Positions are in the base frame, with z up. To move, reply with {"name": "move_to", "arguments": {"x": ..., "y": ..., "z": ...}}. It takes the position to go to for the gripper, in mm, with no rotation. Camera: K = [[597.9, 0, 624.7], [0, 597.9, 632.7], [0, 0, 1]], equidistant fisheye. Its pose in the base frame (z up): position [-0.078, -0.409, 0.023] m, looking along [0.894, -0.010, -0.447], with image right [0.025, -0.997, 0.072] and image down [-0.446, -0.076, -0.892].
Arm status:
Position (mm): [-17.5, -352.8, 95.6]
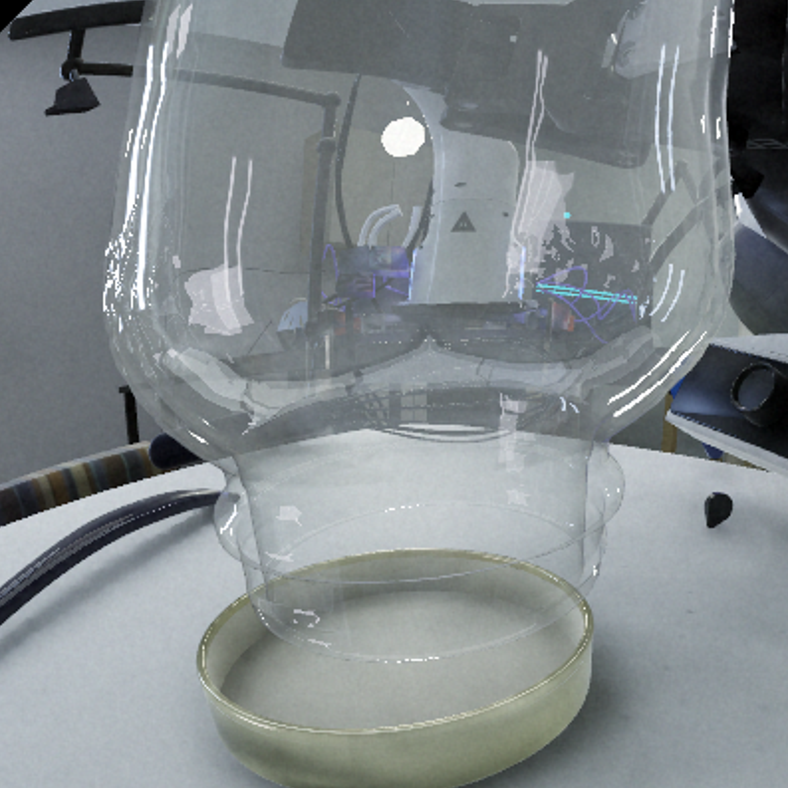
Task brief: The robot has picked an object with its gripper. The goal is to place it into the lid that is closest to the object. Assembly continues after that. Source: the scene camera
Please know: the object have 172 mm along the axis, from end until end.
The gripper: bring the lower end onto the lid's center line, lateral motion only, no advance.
{"name": "move_to", "arguments": {"x": -24.0, "y": -349.0, "z": 95.6}}
